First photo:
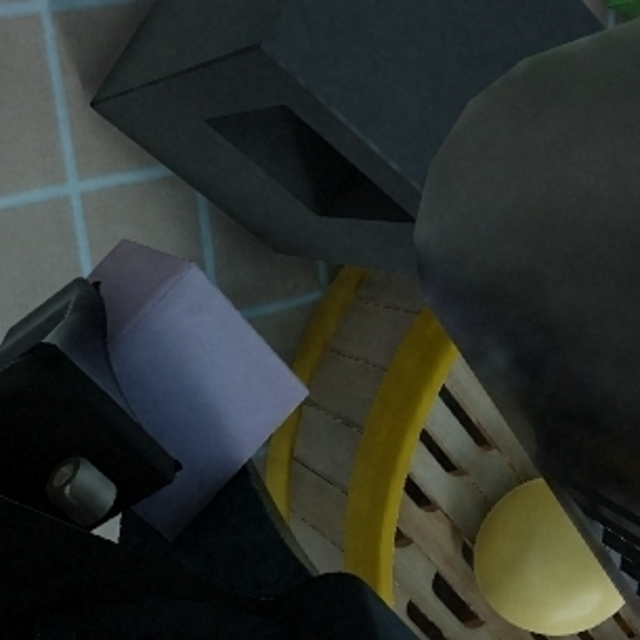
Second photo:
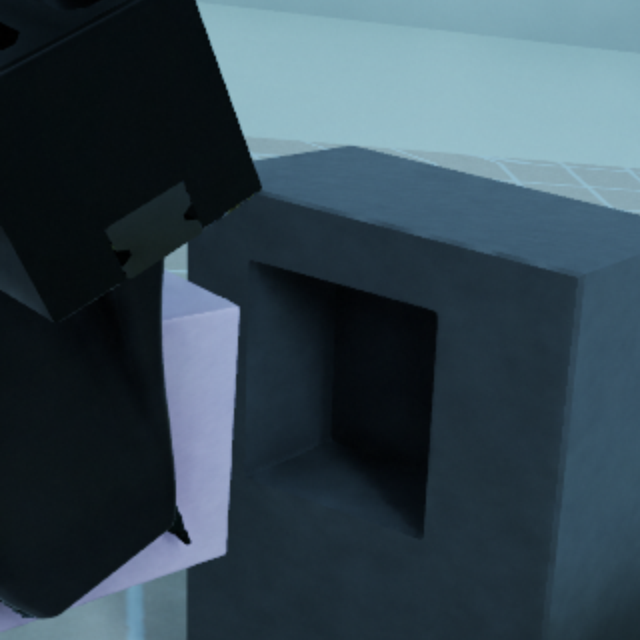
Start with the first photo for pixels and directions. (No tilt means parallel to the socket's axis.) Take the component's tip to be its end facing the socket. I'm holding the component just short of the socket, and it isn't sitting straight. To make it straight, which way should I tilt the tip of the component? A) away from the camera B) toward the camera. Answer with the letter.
B
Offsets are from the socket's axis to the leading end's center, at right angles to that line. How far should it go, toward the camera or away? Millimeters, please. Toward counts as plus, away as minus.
-11.2 mm
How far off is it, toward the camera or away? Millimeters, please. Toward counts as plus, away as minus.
+11.2 mm
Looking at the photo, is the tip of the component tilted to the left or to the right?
To the right.
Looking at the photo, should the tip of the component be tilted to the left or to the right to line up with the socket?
To the left.
